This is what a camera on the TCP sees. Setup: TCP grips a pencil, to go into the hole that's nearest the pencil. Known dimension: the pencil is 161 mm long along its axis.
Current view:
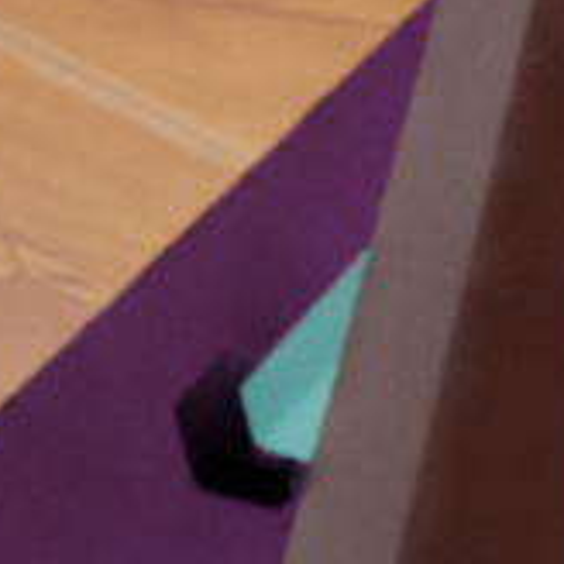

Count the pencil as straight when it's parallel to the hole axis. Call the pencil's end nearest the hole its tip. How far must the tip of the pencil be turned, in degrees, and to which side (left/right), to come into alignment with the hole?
12.8 degrees, right

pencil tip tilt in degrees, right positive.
-12.8

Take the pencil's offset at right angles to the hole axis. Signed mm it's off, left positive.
-2.5 mm

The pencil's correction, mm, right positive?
-2.5 mm

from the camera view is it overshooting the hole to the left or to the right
to the right

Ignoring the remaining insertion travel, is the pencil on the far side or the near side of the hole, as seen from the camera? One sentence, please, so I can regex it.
It is on the near side.

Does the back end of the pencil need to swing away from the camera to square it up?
No
